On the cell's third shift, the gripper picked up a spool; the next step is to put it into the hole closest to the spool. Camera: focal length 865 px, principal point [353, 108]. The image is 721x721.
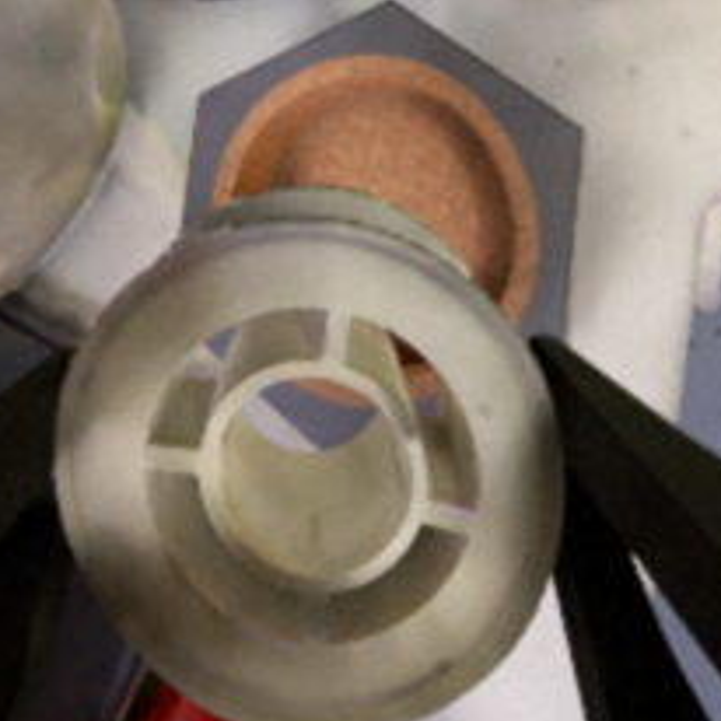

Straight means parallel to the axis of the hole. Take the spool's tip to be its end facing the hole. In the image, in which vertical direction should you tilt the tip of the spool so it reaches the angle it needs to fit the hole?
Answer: Down
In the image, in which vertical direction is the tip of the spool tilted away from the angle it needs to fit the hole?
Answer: Up
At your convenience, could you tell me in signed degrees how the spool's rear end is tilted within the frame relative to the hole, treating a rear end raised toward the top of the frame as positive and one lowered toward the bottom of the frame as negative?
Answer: -11°
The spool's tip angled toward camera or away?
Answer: away
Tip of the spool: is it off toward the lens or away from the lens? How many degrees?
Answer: Away from the lens, 16°
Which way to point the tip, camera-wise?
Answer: Toward the camera.
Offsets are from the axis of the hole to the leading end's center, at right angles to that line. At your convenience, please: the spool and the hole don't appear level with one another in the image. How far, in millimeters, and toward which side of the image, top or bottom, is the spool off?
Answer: Toward the bottom, 23 mm
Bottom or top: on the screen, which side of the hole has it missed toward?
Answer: bottom
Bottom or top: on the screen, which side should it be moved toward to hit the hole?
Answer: top
